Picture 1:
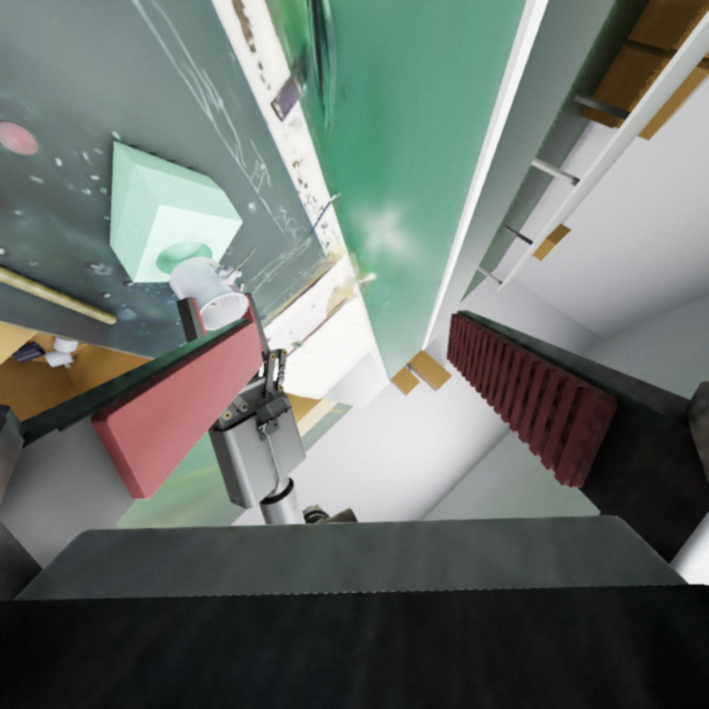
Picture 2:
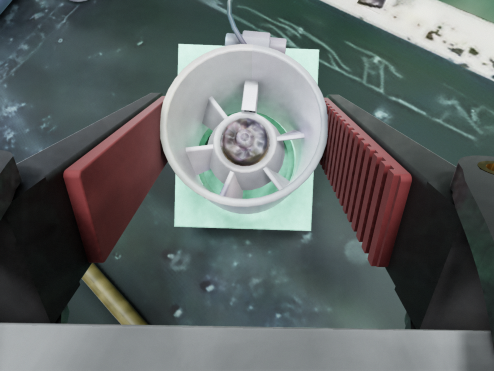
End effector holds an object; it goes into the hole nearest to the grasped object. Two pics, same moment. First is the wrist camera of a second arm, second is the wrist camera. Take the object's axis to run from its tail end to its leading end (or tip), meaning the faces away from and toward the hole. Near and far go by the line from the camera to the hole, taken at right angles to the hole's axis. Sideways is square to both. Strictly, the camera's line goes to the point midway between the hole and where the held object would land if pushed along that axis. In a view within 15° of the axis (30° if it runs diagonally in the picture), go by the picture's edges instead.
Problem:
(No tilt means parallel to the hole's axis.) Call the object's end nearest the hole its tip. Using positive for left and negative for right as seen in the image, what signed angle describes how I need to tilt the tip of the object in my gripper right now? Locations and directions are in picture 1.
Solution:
-5°

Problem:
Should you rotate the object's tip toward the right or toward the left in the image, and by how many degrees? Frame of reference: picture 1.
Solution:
Toward the right, 5°

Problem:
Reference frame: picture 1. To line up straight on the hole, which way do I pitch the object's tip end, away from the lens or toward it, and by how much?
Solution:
Toward the lens, 10°

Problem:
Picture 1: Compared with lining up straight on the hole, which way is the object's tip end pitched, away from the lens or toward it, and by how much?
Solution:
Away from the lens, 10°
